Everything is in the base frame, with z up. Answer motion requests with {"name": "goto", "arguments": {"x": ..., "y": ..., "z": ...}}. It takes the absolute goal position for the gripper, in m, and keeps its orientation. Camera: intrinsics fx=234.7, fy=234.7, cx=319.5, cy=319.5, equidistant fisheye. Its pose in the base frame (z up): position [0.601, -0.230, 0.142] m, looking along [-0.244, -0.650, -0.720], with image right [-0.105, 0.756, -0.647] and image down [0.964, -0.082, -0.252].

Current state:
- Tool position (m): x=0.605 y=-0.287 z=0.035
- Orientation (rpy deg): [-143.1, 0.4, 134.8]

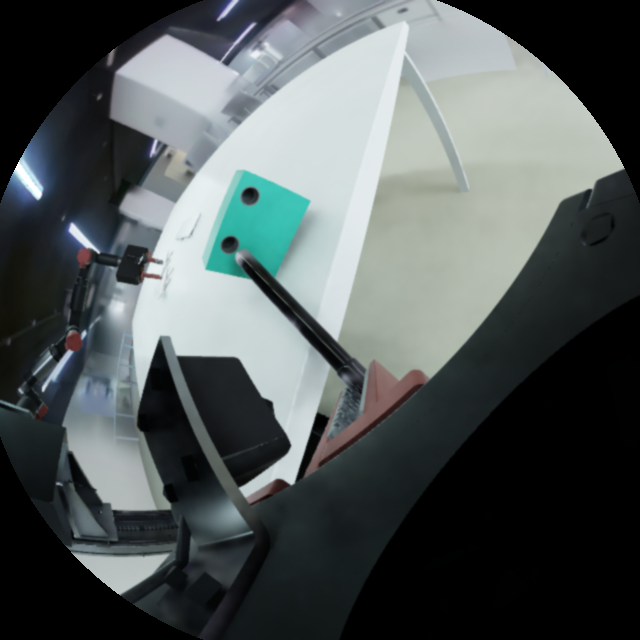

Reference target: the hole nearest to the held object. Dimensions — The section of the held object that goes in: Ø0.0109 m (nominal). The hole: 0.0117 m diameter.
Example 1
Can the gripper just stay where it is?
{"name": "goto", "arguments": {"x": 0.605, "y": -0.287, "z": 0.035}}

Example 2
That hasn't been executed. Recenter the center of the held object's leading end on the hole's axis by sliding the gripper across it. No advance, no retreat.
{"name": "goto", "arguments": {"x": 0.604, "y": -0.286, "z": 0.041}}
